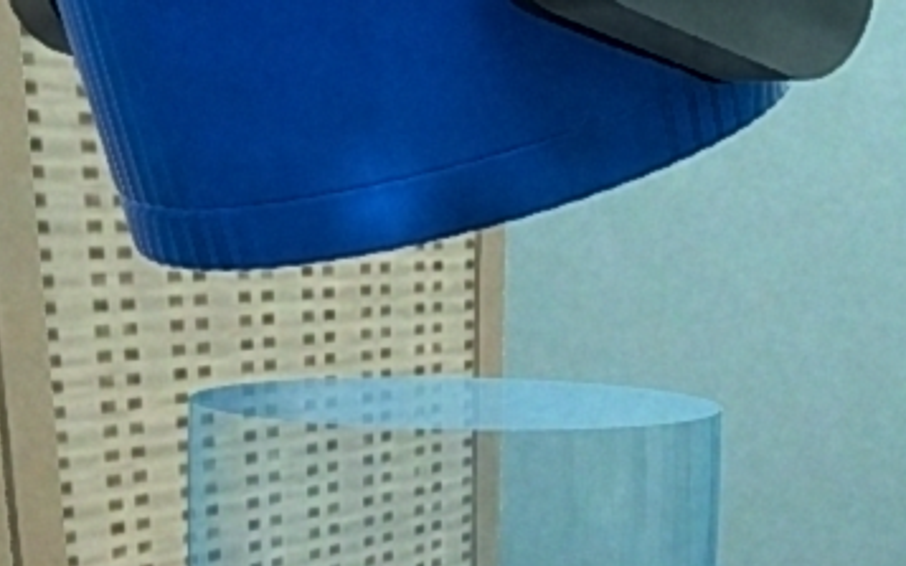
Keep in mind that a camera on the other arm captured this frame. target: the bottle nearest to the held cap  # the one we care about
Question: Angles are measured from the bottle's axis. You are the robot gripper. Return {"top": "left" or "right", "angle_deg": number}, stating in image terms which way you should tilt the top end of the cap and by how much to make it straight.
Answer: {"top": "right", "angle_deg": 14}
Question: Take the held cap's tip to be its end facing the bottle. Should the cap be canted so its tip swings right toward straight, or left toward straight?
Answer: Left
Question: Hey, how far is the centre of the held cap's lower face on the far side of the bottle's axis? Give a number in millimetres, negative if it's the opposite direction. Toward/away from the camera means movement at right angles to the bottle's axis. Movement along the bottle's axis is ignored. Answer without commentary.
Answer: -0.3
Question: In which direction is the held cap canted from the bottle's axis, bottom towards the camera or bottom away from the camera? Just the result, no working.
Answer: away
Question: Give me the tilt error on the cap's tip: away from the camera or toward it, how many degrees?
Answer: Away from the camera, 12°
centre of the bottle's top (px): (455, 397)
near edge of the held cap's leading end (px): (477, 233)
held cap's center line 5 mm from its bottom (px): (437, 69)
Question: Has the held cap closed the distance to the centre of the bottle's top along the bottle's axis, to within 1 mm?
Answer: no
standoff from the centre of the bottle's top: 14.5 mm
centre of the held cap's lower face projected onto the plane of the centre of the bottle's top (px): (454, 397)
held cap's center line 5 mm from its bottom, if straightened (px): (458, 66)
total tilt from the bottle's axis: 19°
